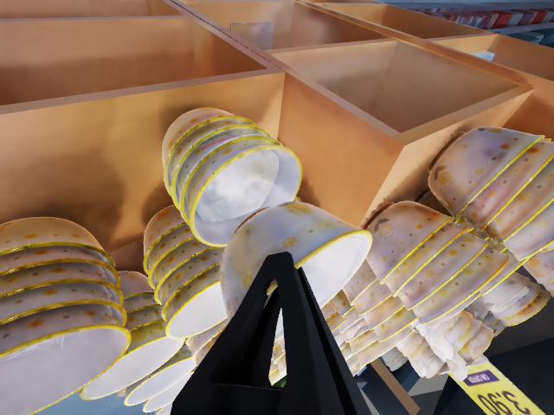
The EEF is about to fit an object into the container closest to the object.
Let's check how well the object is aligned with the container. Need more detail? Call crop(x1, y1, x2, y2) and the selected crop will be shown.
crop(70, 60, 330, 320)
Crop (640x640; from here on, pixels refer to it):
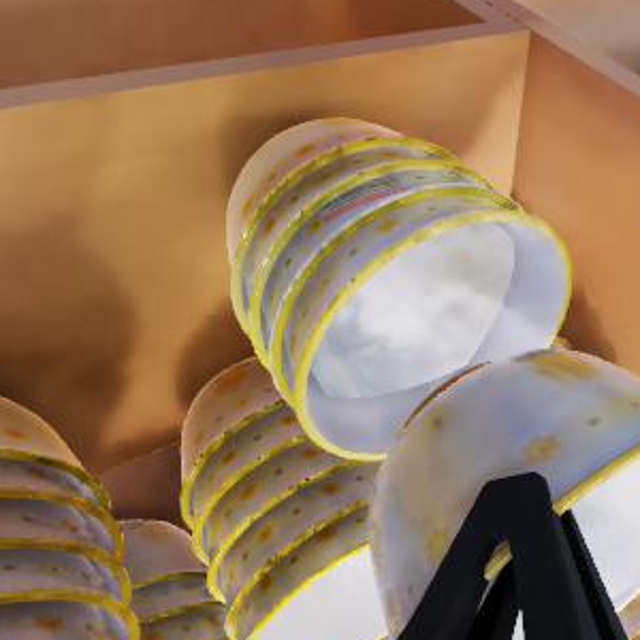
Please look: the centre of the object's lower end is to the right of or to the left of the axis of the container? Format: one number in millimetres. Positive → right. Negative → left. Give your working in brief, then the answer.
Leading end at [469, 426], container at [450, 351]
Gap along the axis ≈ 34.1 mm
Pushed straight in, it lands at [420, 363]
Its miss has a component of 30.7 px left
Scale that way ≈ 2.65 px/mm
Offset = 30.7 / 2.65 = 11.6 mm
=> -11.6
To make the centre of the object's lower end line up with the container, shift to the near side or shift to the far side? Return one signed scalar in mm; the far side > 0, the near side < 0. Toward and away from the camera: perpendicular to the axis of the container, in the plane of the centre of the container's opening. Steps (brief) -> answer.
Leading end at [469, 426], container at [450, 351]
Gap along the axis ≈ 34.1 mm
Pushed straight in, it lands at [420, 363]
Its miss has a component of 9.1 px to the near side
Scale that way ≈ 1.53 px/mm
Offset = 9.1 / 1.53 = 5.9 mm
=> 5.9
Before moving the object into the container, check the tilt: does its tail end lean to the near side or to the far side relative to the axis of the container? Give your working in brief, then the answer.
Leading end at [469, 426]
20 mm back along its center line: [501, 467]
If it were straight, that would be at [502, 469]
The difference has a component of 1.4 px to the near side
At about 1.21 px/mm, that's 1.4 / 1.21 = 1.2 mm
Its tail end leans asin(1.2 / 20) = 3° that way, so its leading end points to the far side
=> near side
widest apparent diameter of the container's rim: 300 px
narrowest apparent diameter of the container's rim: 175 px
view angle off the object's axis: 59 degrees
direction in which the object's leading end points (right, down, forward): [-0.57, -0.61, 0.55]
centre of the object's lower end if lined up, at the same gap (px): [500, 412]
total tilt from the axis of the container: 3 degrees
